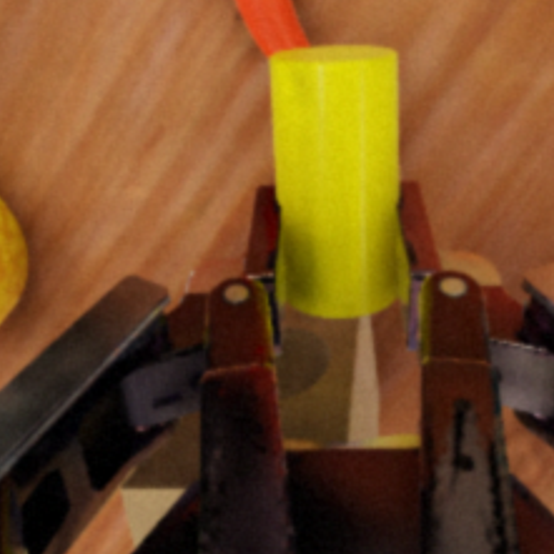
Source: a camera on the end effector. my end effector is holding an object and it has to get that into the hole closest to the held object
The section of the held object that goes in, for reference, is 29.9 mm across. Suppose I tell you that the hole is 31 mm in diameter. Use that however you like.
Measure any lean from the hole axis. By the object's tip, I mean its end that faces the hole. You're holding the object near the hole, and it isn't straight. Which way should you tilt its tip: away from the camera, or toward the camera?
away
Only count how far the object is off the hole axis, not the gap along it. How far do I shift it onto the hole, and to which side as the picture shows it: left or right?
20 mm to the left
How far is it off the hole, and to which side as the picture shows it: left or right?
20 mm to the right
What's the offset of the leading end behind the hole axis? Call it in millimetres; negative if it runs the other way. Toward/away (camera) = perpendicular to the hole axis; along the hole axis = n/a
-6
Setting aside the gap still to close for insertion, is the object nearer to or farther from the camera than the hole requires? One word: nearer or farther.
nearer
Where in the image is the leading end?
(341, 288)
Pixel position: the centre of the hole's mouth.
(272, 361)
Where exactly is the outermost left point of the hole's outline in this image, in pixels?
(214, 371)
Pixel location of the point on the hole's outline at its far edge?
(270, 328)
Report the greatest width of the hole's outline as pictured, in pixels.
118
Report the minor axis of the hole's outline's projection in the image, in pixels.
72
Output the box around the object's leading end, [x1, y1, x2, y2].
[282, 262, 400, 319]
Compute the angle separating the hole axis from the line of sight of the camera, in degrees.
54
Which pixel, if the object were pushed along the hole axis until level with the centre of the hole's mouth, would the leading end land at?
(350, 363)
